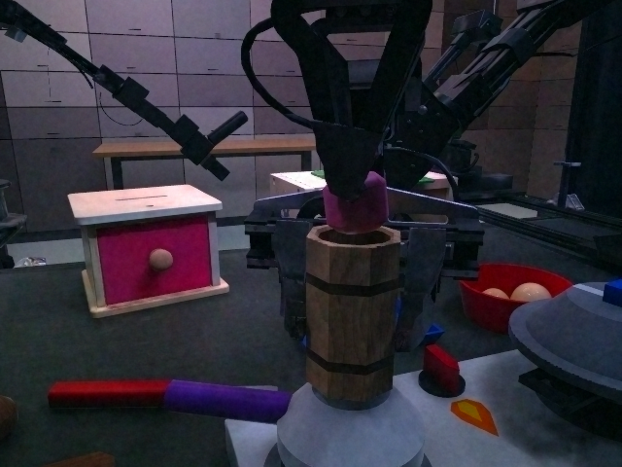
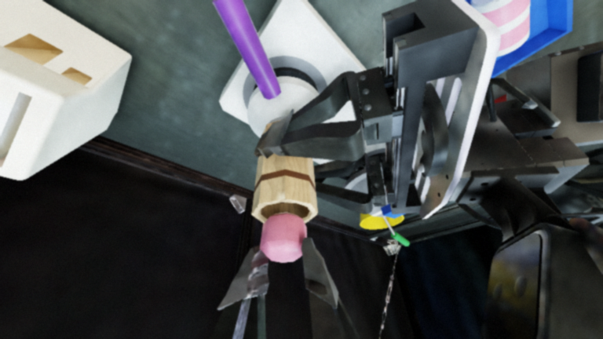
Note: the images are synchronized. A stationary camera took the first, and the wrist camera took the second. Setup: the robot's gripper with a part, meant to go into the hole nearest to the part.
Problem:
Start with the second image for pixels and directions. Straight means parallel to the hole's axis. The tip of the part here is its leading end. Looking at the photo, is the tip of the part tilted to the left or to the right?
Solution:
To the right.

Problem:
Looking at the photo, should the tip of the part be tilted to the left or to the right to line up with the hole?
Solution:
To the left.

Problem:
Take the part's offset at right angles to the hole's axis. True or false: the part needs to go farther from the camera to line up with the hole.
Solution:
False

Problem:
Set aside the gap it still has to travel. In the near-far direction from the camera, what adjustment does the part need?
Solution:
Move it nearer the camera.

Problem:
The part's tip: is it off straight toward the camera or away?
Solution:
Away, by 7°.
